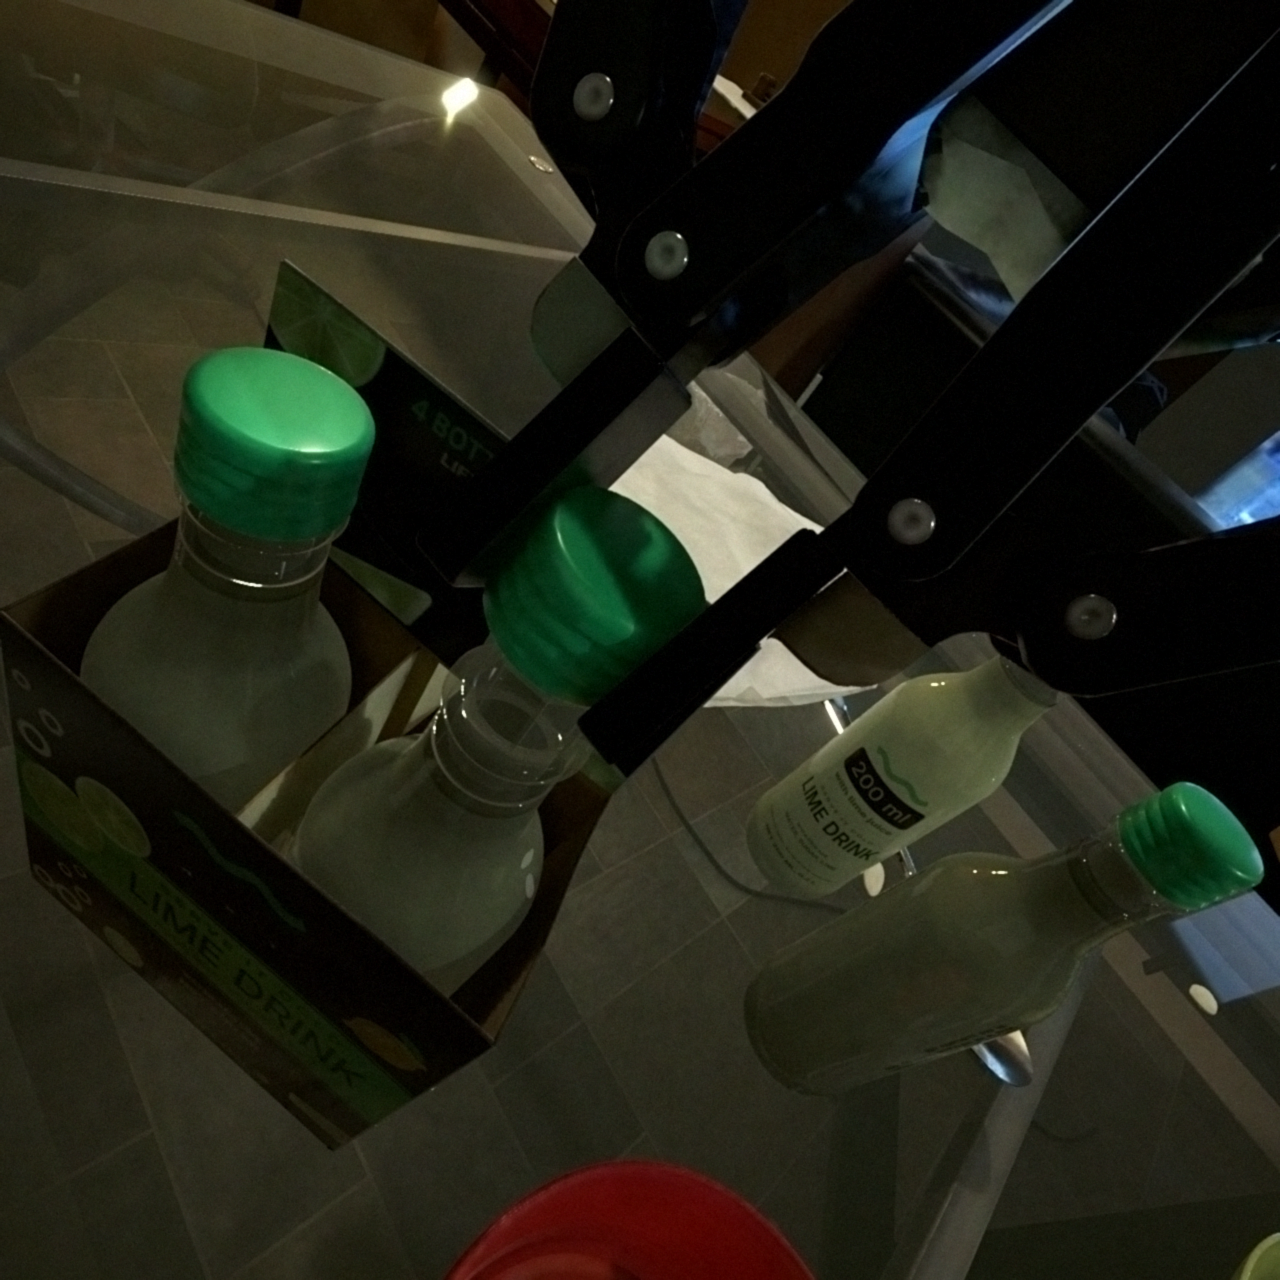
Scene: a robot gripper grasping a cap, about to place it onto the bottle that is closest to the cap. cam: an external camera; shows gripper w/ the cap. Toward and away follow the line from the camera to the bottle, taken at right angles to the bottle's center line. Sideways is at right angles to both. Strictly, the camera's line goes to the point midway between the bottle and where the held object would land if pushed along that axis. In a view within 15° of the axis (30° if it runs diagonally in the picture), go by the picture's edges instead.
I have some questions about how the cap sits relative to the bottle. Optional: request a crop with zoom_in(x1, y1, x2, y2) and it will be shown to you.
zoom_in(370, 480, 700, 810)
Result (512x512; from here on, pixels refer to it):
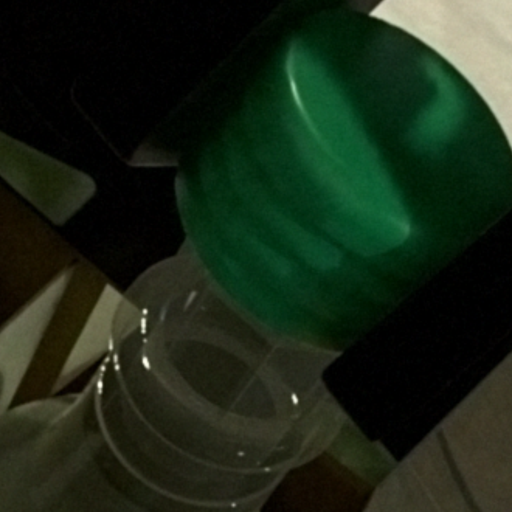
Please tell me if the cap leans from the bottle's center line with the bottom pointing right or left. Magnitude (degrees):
Left, 7 degrees
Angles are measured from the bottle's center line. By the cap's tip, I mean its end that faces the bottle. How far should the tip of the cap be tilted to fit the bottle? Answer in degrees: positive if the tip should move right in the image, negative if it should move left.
+7°
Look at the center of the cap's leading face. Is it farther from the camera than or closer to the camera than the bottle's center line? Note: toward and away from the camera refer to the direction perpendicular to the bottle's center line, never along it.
Closer
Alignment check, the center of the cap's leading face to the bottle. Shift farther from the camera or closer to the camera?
Farther
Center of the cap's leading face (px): [301, 233]
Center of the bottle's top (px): [299, 265]
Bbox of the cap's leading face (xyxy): [170, 119, 418, 358]
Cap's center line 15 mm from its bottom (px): [395, 131]
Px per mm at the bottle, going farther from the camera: 7.5
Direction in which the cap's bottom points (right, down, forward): [-0.58, 0.56, 0.60]
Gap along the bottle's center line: 4.1 mm
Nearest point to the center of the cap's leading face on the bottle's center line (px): [318, 239]
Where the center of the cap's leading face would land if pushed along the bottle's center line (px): [283, 260]
